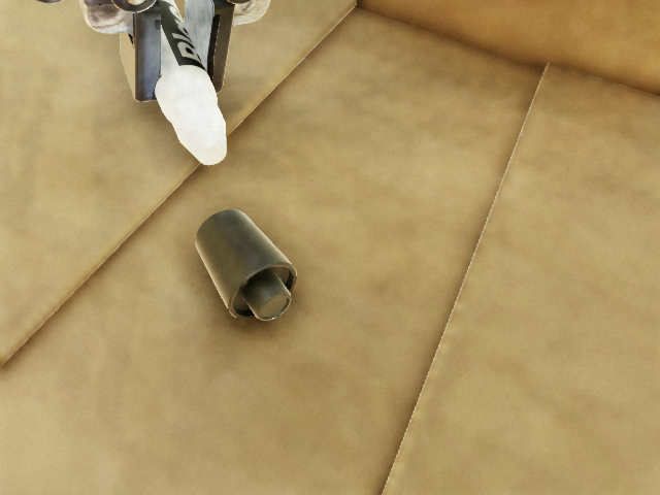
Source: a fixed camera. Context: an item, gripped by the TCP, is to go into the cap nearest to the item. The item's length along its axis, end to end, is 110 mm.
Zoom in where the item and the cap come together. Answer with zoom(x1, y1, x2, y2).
zoom(50, 40, 330, 320)
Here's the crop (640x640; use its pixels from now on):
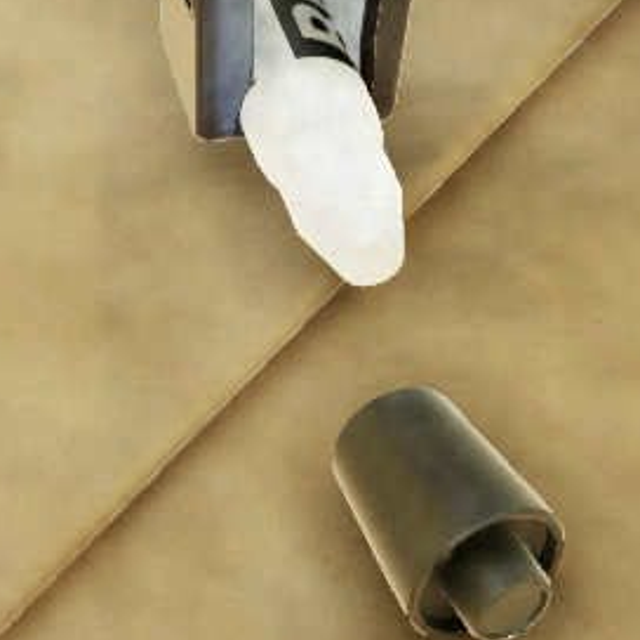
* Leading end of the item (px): x=373, y=264
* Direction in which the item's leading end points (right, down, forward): [0.41, 0.79, -0.45]
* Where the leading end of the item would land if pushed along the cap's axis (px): x=474, y=396
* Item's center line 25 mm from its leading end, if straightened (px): x=289, y=154
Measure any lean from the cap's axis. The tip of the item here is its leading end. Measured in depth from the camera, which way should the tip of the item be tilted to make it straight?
Toward the camera
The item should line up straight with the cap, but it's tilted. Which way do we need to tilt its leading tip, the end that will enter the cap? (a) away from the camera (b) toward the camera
b
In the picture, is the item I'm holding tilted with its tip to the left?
Yes
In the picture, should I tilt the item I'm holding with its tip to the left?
No
